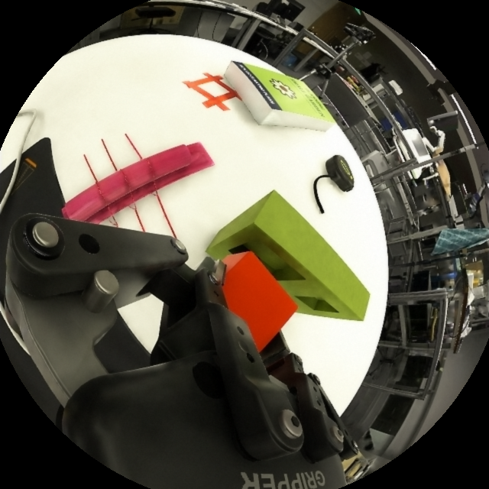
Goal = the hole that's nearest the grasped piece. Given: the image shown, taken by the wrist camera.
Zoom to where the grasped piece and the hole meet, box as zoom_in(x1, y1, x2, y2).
zoom_in(180, 180, 380, 380)
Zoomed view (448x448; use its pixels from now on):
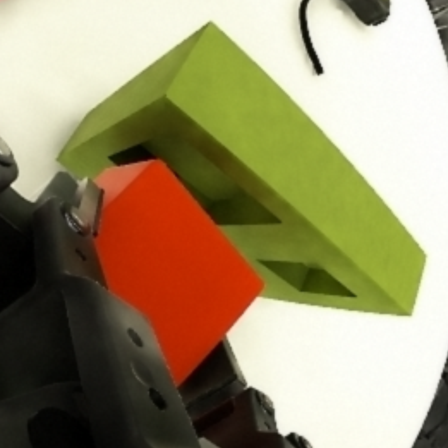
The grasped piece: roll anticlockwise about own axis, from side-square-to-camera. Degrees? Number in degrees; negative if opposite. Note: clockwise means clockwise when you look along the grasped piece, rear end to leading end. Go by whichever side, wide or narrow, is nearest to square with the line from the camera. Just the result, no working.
-21
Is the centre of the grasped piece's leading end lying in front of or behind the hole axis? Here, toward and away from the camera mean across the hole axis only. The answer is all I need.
In front
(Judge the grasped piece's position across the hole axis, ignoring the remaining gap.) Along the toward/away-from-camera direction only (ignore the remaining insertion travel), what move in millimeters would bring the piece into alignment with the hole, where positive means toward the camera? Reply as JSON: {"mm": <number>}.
{"mm": -11}
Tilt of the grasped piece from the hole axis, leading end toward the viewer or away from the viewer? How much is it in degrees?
1° toward
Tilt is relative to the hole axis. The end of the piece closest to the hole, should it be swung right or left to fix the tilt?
It should be swung left.
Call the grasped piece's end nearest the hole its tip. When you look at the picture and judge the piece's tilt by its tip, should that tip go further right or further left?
The tip should go further left.
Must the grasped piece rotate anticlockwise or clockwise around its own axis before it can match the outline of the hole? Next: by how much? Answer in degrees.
2° clockwise
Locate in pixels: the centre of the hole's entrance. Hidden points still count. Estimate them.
x=188, y=188
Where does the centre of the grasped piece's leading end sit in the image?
x=179, y=220
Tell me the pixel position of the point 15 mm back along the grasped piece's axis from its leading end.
x=147, y=254
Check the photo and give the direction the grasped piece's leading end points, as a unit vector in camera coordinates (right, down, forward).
[0.69, -0.65, 0.33]
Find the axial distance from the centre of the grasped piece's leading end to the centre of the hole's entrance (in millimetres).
15
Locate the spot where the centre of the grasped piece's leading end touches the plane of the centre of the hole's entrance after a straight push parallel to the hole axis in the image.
x=200, y=180
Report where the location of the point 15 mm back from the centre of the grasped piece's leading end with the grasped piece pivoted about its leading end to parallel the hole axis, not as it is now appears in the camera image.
x=157, y=261
